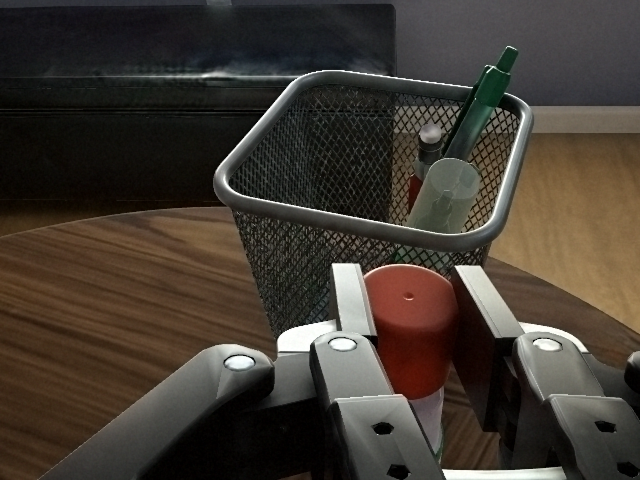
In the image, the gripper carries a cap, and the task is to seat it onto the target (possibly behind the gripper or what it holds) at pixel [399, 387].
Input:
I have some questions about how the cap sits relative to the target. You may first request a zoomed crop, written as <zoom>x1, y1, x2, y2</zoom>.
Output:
<zoom>280, 260, 470, 450</zoom>
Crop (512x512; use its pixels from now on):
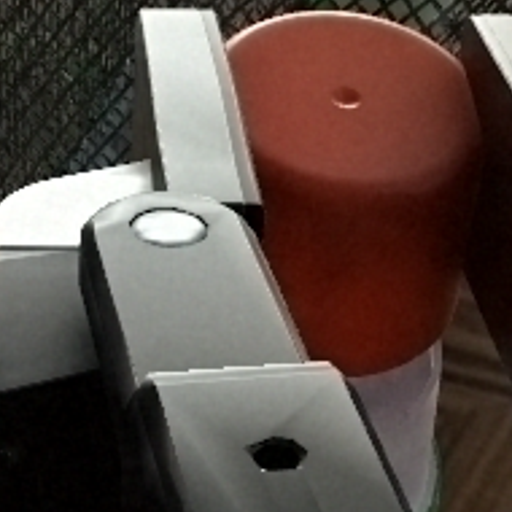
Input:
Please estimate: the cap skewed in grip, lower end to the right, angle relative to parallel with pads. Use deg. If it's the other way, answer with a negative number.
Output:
-1
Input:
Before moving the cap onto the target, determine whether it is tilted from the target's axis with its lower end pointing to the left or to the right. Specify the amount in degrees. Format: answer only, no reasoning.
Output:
left, 4°
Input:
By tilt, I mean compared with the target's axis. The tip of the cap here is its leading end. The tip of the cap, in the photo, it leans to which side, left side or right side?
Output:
left
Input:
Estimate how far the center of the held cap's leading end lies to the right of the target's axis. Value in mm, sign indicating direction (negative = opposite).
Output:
-0.8
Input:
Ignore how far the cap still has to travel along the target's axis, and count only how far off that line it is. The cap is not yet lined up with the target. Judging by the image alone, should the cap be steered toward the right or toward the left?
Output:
Toward the right
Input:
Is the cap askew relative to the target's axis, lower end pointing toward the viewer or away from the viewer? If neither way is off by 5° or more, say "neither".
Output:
neither
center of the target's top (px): [321, 343]
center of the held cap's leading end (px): [316, 270]
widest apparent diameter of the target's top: 242 px
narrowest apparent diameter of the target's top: 192 px
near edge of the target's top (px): [314, 445]
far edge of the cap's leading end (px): [322, 174]
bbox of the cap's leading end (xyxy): [176, 172, 456, 380]
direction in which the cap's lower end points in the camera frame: [-0.05, 0.80, 0.60]
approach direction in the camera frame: [0.03, 0.76, 0.64]
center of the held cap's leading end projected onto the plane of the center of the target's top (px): [312, 343]
